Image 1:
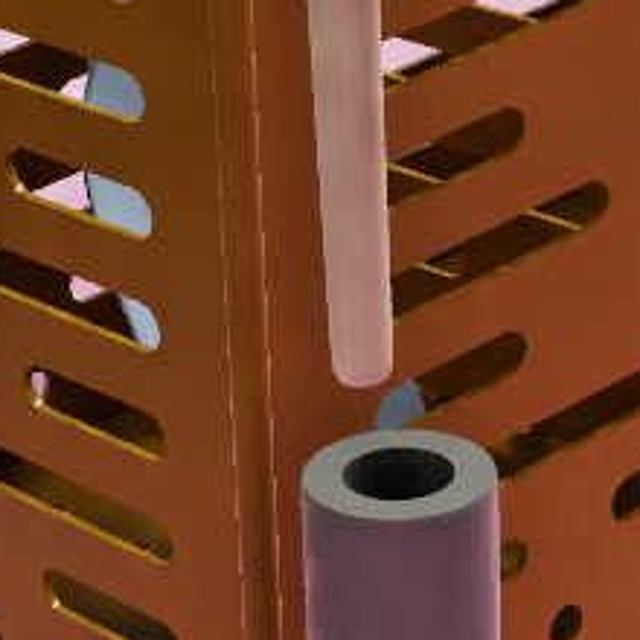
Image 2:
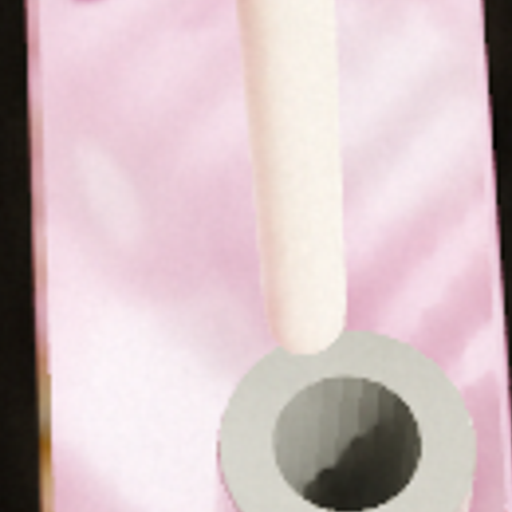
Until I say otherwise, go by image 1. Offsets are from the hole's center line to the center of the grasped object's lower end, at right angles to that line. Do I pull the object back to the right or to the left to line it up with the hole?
right
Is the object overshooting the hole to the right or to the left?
left
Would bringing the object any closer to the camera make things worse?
Yes
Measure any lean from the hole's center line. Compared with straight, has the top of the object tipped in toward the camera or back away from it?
It has tipped 4 degrees in toward the camera.
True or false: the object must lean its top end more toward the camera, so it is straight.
False
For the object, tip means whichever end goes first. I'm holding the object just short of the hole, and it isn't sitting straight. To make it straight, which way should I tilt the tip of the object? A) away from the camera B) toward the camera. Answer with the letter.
B
